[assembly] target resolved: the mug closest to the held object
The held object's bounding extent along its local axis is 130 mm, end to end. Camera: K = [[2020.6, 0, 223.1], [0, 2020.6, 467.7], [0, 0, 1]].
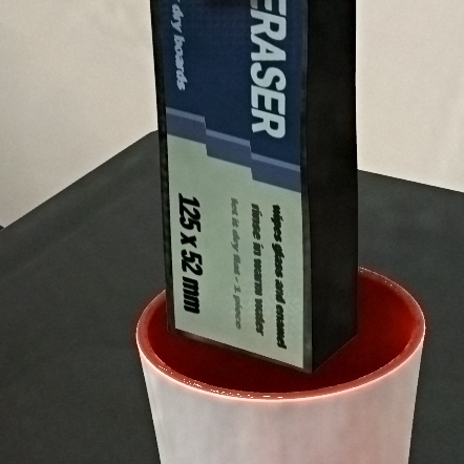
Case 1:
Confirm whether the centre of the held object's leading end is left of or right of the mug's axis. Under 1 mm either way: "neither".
left
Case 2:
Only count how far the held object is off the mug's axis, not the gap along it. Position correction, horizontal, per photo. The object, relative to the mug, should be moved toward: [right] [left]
Right
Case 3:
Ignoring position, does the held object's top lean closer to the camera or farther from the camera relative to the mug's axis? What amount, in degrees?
0°
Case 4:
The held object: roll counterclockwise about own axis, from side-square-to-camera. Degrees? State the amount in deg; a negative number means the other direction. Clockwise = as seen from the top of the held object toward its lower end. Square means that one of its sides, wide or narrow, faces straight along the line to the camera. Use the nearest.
-34
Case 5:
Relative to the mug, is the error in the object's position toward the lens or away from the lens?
Toward the lens
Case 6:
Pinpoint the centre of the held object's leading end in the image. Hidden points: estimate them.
[261, 333]
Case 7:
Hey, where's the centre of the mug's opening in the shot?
[280, 322]
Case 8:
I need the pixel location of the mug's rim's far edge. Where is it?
[277, 260]
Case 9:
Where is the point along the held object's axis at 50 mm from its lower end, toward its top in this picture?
[256, 185]
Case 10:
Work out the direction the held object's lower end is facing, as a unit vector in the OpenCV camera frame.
[0.04, 0.83, 0.55]
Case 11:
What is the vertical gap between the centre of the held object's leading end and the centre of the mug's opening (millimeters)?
3 mm
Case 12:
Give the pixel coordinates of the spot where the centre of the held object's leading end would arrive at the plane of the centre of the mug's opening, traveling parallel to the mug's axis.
[261, 341]
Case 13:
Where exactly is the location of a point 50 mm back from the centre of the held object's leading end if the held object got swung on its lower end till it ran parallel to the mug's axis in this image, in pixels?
[255, 185]
